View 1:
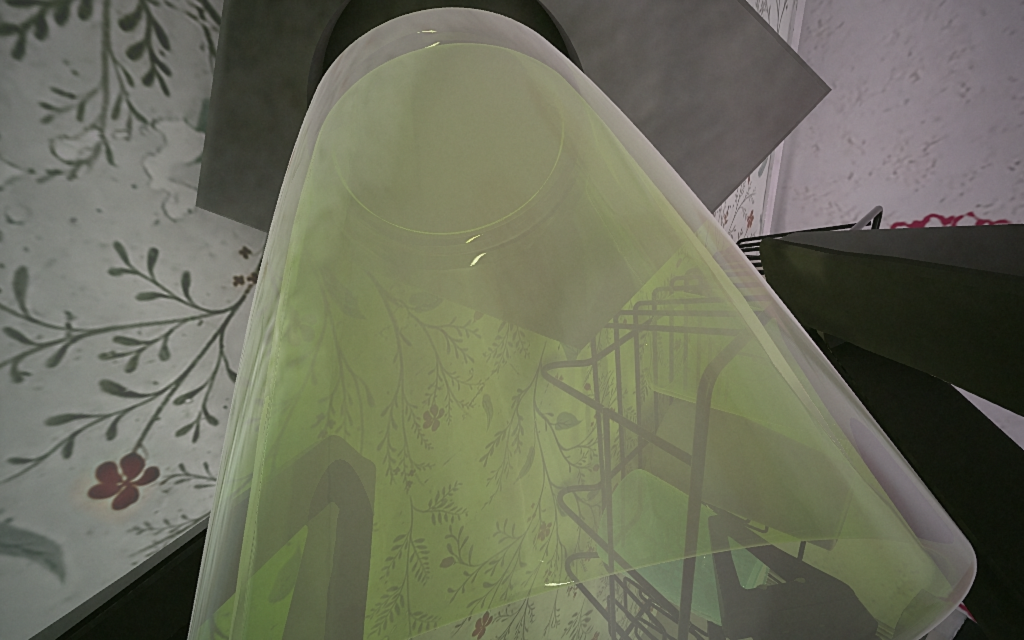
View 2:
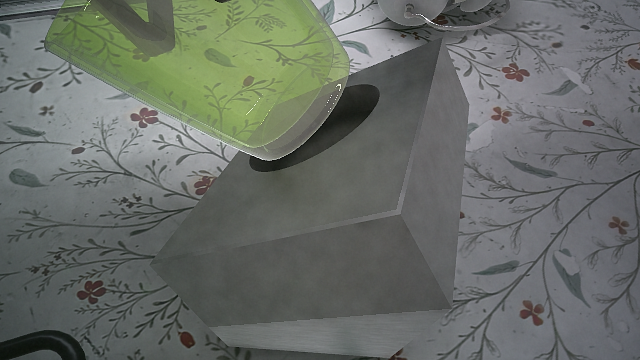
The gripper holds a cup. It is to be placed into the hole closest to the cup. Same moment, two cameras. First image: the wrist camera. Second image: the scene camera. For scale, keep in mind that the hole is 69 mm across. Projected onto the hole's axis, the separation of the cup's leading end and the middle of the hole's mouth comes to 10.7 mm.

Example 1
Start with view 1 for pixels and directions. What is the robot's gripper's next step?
Swing the cup's tail end 9° left and 18° towards the camera, pivoting on its leading end. Then guide it straight in.
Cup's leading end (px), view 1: (454, 154)
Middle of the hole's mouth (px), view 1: (455, 140)
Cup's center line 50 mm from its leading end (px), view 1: (501, 343)
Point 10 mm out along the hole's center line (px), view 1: (455, 155)
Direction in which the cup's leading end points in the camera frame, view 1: [-0.23, -0.85, 0.46]
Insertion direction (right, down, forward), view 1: [-0.11, -0.67, 0.73]
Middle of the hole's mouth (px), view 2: (312, 125)
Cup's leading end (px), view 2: (301, 105)
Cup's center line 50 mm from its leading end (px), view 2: (211, 30)
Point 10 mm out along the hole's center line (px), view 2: (301, 107)
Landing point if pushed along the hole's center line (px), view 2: (313, 124)
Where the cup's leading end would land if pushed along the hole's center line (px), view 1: (453, 137)
